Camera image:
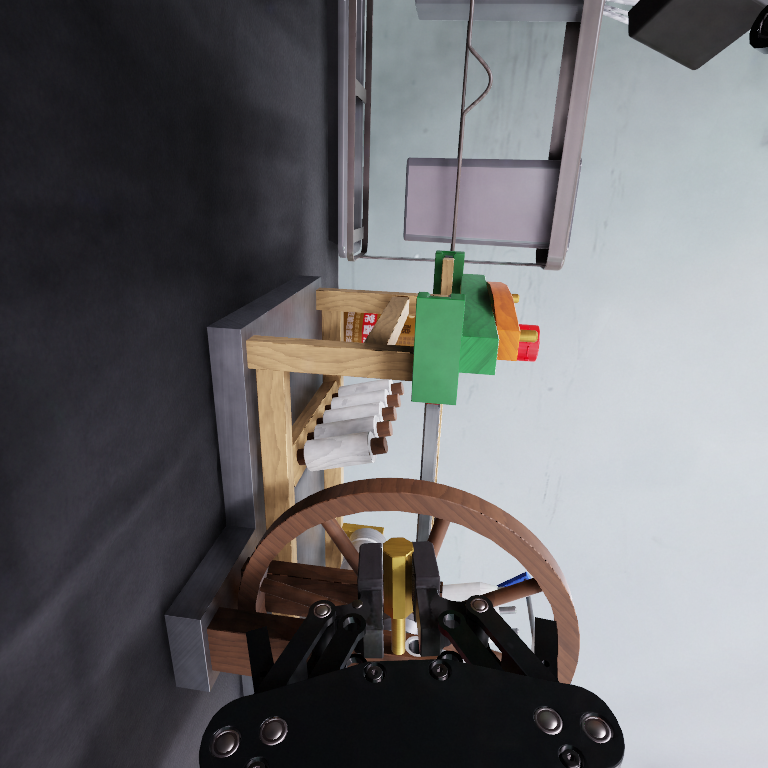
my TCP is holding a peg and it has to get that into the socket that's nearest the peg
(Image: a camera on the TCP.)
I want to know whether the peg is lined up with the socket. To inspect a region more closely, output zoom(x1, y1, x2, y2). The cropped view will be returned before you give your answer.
zoom(350, 600, 470, 720)
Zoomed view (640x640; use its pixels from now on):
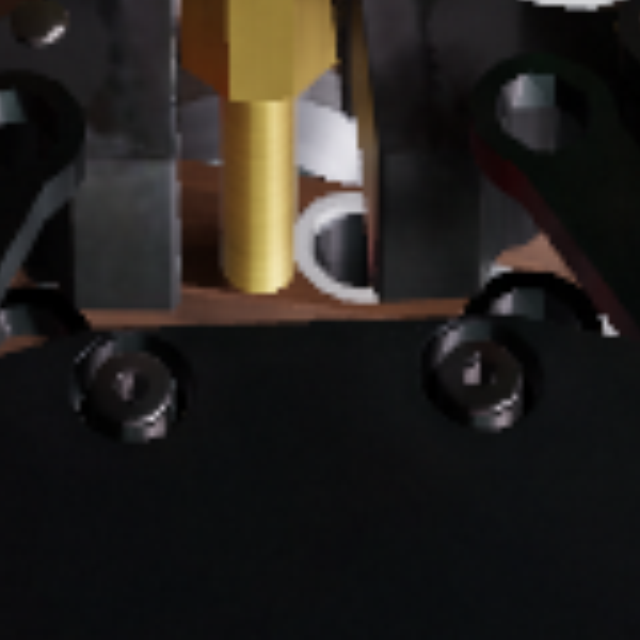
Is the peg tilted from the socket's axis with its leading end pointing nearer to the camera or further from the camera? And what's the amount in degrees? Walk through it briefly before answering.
If it were straight, the peg would be seen about 42° from end-on
It's seen about 41° from end-on
Its tail end leans 42 - 41 = 1° nearer to the camera, so its leading end points further from the camera
So: 1° further
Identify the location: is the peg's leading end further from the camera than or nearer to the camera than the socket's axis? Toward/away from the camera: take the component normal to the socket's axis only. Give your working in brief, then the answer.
Leading end at (258, 272), socket at (358, 247)
Gap along the axis ≈ 1.6 mm
Pushed straight in, it lands at (258, 289)
Its miss has a component of 47.5 px nearer to the camera
Scale that way ≈ 12.3 px/mm
Offset = 47.5 / 12.3 = 3.9 mm
So: nearer
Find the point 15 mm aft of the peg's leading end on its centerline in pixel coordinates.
(258, 101)
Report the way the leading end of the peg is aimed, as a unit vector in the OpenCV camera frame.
[0.01, 0.93, 0.36]
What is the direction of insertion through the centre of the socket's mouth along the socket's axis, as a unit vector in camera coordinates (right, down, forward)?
[0.00, 0.93, 0.36]
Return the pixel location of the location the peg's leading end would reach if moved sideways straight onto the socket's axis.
(358, 230)
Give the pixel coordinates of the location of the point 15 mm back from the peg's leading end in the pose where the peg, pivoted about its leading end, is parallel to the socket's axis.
(261, 101)
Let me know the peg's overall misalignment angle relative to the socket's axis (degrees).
1
